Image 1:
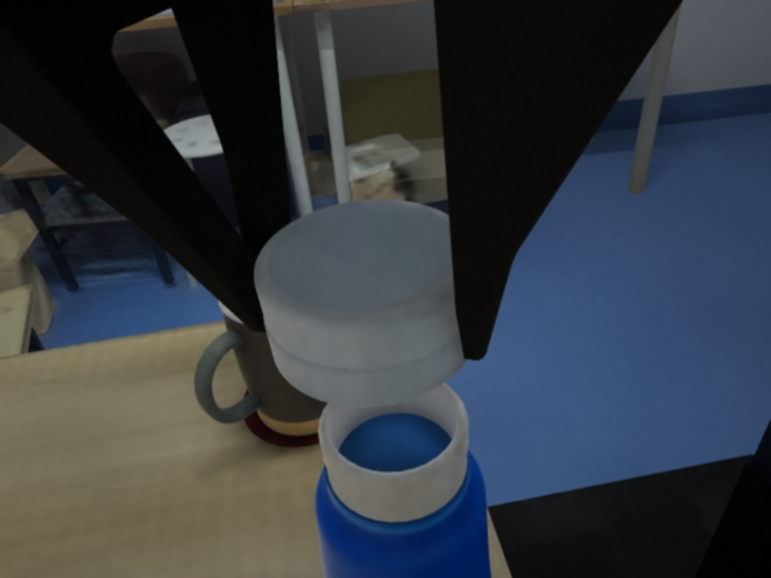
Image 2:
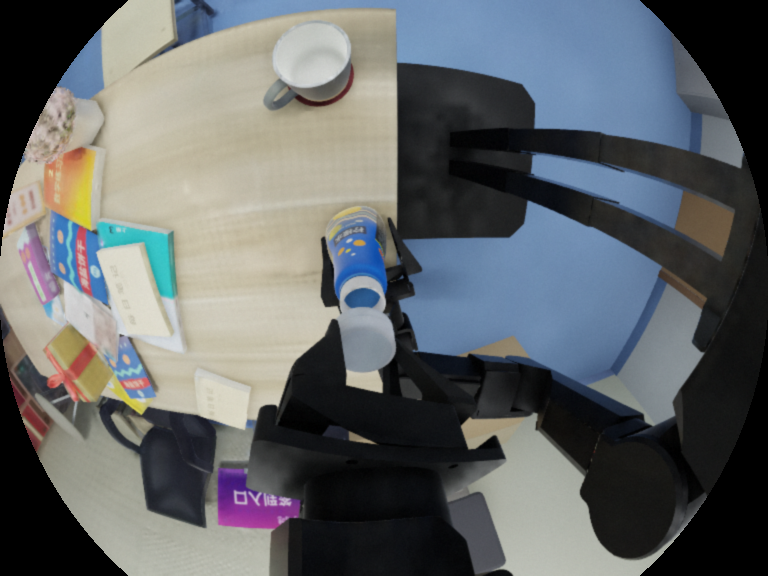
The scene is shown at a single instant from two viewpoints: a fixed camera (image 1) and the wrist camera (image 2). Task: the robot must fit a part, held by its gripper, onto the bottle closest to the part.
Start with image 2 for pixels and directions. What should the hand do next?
Shift the part 2 mm right and 2 mm towards the camera. Then guide it straight on.
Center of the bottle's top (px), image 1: (392, 417)
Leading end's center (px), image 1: (374, 332)
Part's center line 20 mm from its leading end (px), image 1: (363, 249)
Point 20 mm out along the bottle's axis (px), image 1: (386, 354)
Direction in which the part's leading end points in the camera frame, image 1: [0.09, 0.80, 0.60]
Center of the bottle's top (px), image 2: (362, 305)
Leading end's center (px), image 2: (362, 331)
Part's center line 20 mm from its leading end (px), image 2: (363, 352)
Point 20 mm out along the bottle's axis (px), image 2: (364, 321)
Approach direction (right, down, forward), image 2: [-0.13, -0.49, 0.86]
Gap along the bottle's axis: 29 mm
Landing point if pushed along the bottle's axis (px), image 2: (360, 308)
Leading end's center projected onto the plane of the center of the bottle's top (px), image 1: (384, 426)
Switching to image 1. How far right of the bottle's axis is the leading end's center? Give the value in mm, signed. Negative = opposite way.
-2
